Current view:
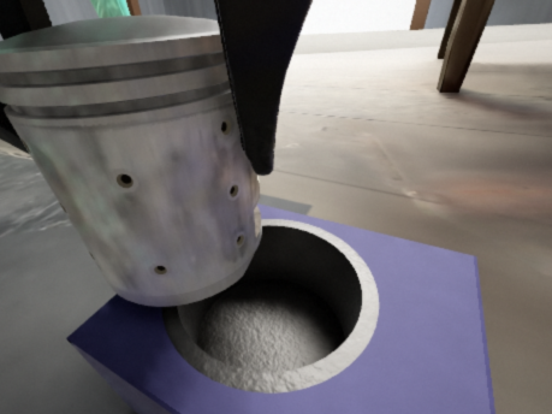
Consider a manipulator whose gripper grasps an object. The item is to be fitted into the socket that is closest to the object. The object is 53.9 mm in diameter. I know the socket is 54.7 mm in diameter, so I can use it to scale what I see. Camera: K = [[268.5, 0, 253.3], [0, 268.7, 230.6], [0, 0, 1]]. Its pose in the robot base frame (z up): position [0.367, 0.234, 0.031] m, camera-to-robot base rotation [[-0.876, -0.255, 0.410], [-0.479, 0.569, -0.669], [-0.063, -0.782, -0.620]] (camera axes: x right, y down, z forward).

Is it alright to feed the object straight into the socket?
Not yet. Move the object 24 mm to the right and 22 mm nearer to the camera. Then push it straight in.
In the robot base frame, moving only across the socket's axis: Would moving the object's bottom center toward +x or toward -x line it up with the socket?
-x
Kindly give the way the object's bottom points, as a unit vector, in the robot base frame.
[0.00, 0.00, -1.00]
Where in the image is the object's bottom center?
[185, 242]
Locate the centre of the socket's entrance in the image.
[267, 279]
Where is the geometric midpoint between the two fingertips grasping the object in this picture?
[167, 161]
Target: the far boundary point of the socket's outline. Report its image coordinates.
[249, 227]
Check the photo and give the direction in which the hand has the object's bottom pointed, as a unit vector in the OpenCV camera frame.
[0.06, 0.79, 0.62]
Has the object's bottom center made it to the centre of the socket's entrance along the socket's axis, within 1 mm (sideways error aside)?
No
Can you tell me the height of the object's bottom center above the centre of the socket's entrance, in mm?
3
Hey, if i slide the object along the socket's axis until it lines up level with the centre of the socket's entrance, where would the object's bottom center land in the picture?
[187, 248]
